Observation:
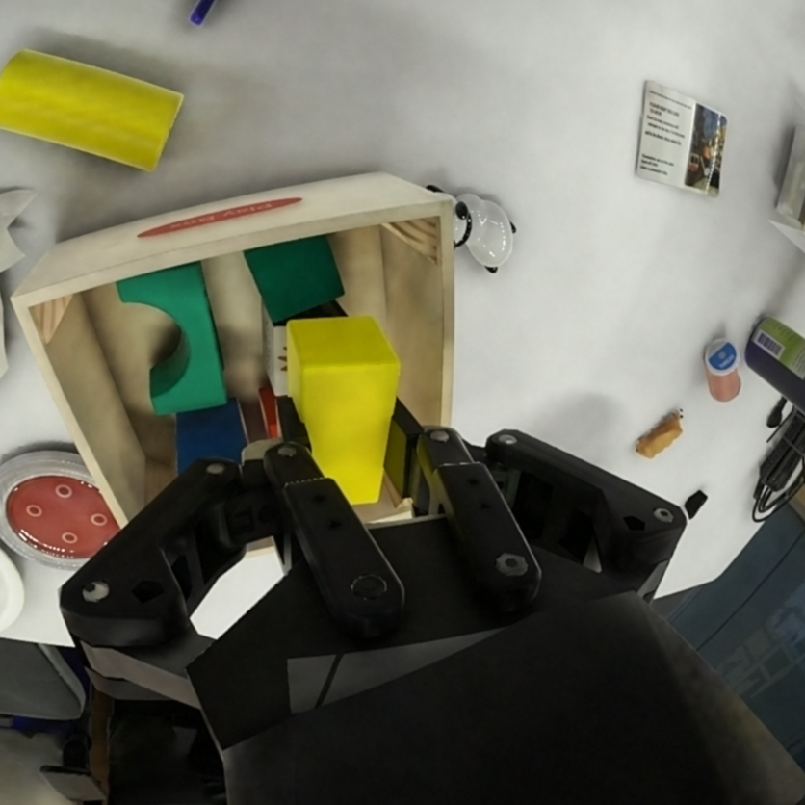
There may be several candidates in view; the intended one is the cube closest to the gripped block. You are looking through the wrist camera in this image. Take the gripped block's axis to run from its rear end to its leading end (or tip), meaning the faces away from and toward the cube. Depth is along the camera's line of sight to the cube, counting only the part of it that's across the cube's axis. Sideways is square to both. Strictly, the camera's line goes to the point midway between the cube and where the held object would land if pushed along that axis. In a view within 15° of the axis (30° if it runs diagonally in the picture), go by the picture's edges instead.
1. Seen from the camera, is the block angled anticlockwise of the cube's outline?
Yes
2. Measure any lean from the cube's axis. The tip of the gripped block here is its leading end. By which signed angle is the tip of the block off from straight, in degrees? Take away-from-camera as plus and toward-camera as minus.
-2°
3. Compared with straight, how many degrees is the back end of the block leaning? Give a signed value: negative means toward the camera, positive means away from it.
+2°
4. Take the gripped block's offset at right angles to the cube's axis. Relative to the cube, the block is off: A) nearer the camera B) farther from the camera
B
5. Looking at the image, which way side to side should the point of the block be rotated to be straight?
Left
